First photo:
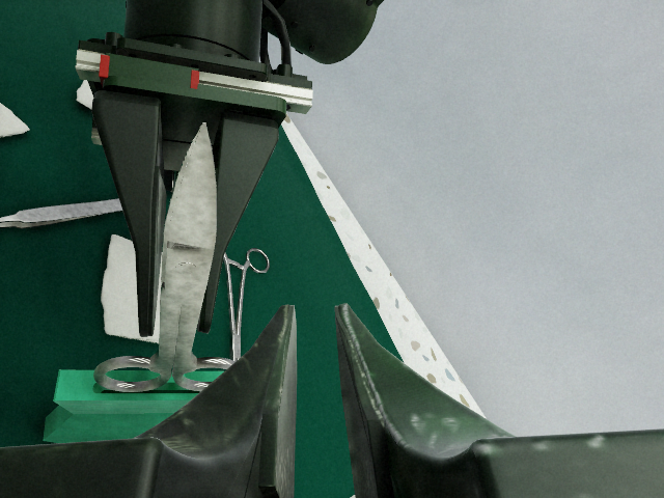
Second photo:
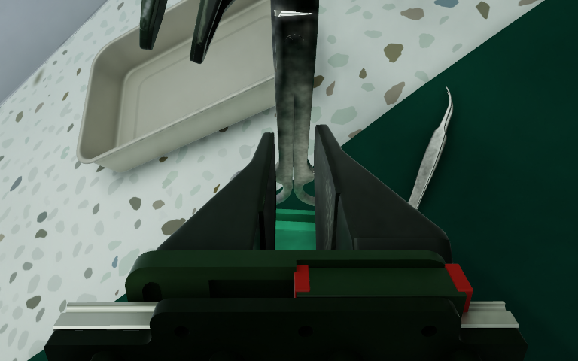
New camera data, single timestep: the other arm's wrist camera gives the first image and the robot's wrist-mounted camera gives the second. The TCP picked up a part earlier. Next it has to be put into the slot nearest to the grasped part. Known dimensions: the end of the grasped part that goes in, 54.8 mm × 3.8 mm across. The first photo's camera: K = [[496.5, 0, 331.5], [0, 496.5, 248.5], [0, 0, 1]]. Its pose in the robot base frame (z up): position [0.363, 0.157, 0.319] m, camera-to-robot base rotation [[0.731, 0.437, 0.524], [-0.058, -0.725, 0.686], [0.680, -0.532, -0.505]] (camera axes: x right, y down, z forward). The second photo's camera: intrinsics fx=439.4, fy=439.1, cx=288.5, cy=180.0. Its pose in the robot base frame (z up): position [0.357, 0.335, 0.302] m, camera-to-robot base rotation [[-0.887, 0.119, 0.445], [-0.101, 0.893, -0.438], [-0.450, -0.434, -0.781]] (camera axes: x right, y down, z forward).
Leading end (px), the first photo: (169, 388)
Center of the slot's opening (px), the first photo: (164, 387)
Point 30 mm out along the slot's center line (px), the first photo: (161, 373)
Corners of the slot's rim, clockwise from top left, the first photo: (93, 382), (232, 382), (232, 393), (92, 393)
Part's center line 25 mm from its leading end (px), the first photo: (173, 363)
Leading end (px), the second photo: (293, 204)
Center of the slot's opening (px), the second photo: (296, 217)
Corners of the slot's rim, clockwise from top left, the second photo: (237, 211), (356, 217), (357, 224), (236, 218)
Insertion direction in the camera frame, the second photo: [-0.06, 0.69, 0.72]
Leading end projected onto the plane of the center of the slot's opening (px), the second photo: (292, 215)
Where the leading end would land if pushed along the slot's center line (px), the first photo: (170, 391)

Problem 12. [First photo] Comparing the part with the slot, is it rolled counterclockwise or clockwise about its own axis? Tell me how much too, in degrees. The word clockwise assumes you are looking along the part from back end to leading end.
Counterclockwise, 1 degree

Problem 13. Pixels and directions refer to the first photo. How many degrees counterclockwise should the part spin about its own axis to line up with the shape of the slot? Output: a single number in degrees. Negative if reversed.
-1

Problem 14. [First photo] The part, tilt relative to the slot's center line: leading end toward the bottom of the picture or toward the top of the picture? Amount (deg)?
Down, 11 degrees

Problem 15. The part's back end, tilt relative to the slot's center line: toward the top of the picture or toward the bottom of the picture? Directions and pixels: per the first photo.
Up

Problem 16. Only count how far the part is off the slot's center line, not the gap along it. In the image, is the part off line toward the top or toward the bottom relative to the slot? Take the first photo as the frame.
Toward the bottom

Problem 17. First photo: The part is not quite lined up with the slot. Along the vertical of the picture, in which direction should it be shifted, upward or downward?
Upward

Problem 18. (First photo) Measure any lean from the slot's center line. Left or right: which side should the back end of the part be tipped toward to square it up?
Left

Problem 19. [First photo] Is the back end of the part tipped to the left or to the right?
right
